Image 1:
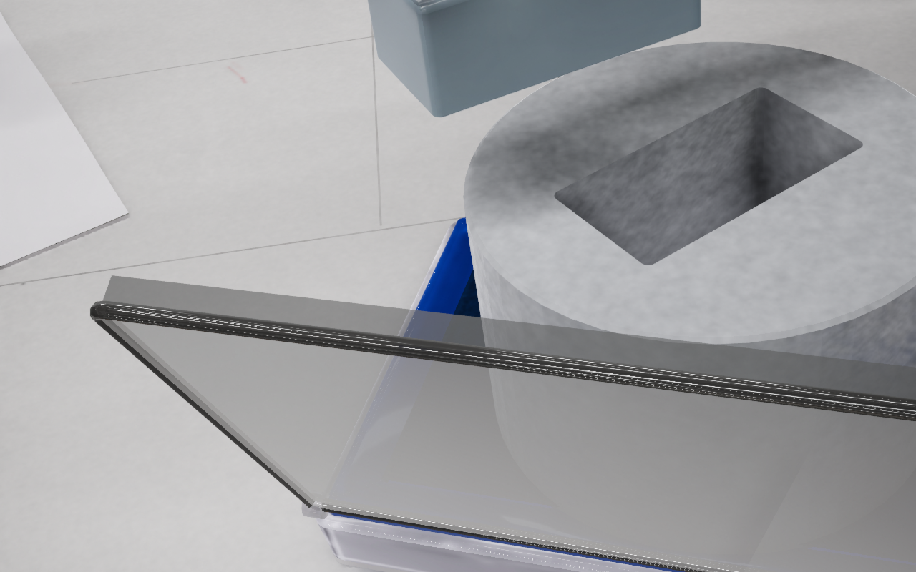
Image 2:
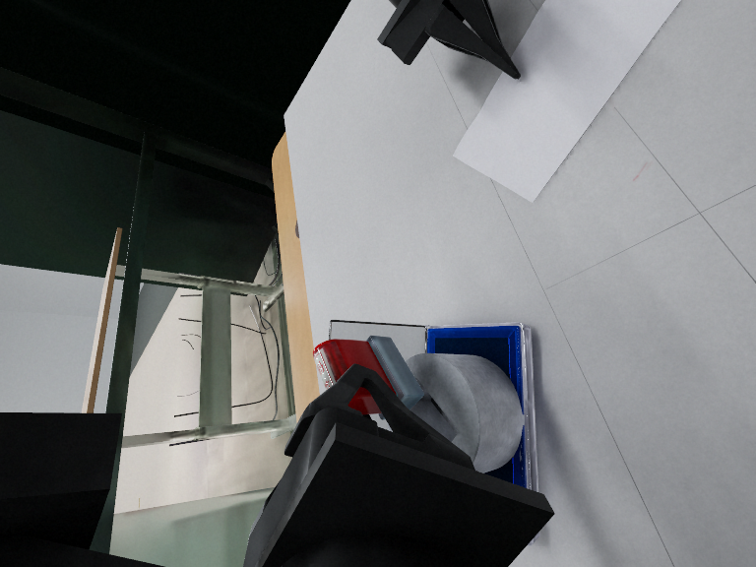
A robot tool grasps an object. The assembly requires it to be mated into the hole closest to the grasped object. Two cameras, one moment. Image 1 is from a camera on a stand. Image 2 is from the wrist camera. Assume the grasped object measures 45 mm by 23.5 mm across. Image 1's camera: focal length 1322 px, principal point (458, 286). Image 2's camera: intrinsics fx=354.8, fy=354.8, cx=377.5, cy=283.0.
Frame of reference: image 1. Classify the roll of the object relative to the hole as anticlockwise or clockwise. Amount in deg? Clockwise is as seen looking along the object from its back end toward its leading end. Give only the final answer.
8.5° clockwise

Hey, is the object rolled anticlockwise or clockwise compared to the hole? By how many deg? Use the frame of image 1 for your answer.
8.5° clockwise

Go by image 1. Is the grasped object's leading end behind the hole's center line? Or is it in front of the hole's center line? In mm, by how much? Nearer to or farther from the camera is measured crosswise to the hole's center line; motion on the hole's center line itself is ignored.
2.0 mm behind

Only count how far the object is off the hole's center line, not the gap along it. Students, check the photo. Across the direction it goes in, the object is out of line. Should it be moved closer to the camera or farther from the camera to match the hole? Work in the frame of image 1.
Closer

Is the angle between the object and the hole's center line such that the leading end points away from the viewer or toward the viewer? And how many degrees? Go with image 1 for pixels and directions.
2.7° toward

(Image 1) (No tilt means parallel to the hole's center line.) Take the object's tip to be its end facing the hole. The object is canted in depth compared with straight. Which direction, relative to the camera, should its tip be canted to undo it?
Away from the camera

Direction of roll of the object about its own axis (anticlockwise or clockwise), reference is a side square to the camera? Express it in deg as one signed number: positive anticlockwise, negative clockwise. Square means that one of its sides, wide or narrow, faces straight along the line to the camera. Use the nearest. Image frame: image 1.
24.9
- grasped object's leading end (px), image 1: (537, 42)
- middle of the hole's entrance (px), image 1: (708, 169)
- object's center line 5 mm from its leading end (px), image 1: (534, 12)
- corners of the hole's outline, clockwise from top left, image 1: (550, 194), (761, 85), (866, 144), (647, 267)
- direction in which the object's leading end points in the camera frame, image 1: [0.12, 0.78, 0.61]
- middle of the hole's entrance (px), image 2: (426, 416)
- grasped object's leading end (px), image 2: (395, 375)
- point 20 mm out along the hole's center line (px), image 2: (404, 418)
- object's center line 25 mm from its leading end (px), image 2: (366, 375)
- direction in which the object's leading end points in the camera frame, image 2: [0.73, 0.17, 0.66]
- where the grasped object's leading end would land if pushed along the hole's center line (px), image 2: (422, 375)
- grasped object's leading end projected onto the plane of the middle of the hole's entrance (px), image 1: (550, 171)
